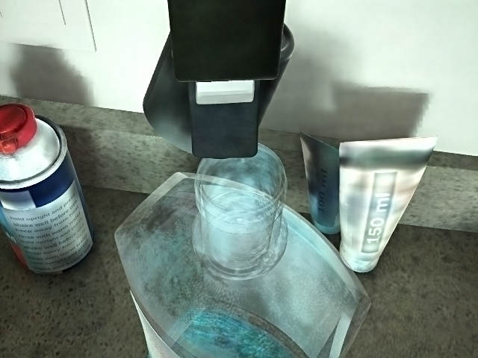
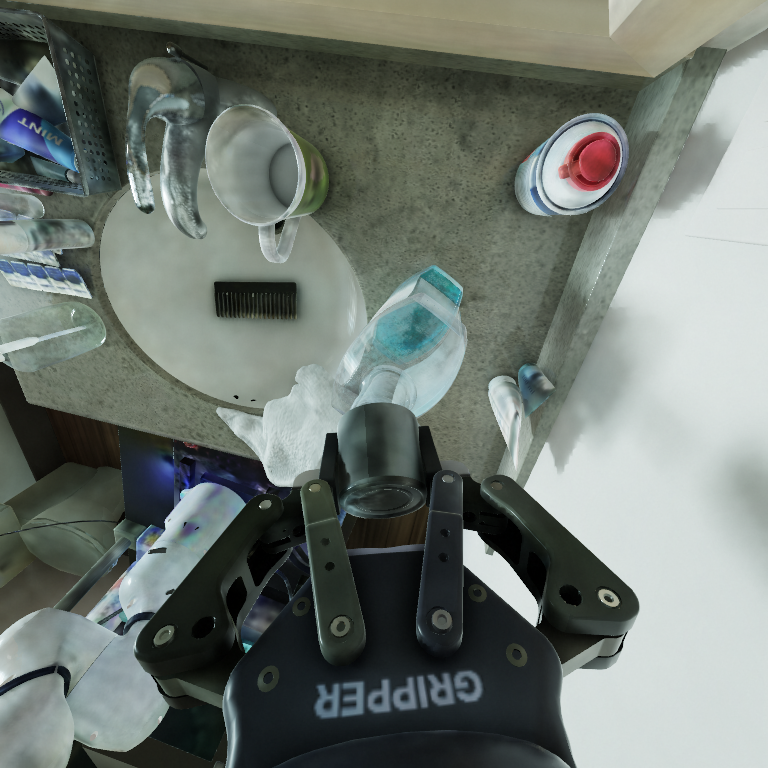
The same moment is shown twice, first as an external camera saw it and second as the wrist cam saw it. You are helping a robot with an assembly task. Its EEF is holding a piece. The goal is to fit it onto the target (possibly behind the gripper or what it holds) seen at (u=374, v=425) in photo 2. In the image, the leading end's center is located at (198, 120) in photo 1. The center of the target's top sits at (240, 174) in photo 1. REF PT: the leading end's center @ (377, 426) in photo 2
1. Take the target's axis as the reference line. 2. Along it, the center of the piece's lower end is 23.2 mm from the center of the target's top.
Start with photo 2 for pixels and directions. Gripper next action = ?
Swing the piece's tail end 20.2° left and 16.2° closer to the camera, pivoting on its leading end. Move the piece 2 mm left and 17 mm farther from the camera. Then slide it straight on.
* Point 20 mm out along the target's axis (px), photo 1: (240, 141)
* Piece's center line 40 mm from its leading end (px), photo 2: (383, 498)
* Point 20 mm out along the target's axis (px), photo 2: (367, 444)
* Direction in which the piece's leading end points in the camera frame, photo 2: [-0.08, -0.74, 0.67]
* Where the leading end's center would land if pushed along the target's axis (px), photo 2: (385, 405)
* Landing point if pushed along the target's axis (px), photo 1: (201, 159)
